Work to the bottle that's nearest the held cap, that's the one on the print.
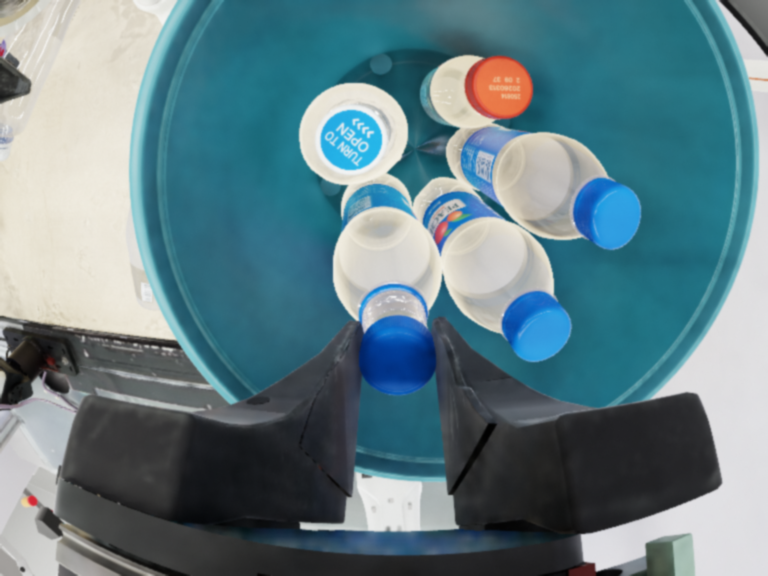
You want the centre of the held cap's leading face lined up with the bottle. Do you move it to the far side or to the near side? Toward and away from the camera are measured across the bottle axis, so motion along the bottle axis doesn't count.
Near side

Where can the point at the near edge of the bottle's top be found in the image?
(392, 307)

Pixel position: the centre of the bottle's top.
(396, 333)

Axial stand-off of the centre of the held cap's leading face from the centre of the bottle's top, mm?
4 mm

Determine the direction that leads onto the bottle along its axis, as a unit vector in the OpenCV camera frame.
[-0.06, -0.46, 0.89]

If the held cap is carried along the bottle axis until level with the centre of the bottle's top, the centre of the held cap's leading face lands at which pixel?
(396, 343)

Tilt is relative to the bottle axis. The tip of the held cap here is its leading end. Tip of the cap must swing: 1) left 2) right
1

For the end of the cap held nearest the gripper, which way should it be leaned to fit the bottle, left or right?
right

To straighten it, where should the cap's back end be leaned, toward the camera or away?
It should be leaned away from the camera.

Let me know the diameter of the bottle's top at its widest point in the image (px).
60 px

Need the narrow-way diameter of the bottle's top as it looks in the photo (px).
49 px

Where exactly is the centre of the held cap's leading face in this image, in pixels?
(397, 349)

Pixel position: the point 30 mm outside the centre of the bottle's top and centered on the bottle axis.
(403, 382)

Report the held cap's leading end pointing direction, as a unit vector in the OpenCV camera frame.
[0.03, -0.29, 0.96]

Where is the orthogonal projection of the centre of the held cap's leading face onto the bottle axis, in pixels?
(397, 339)
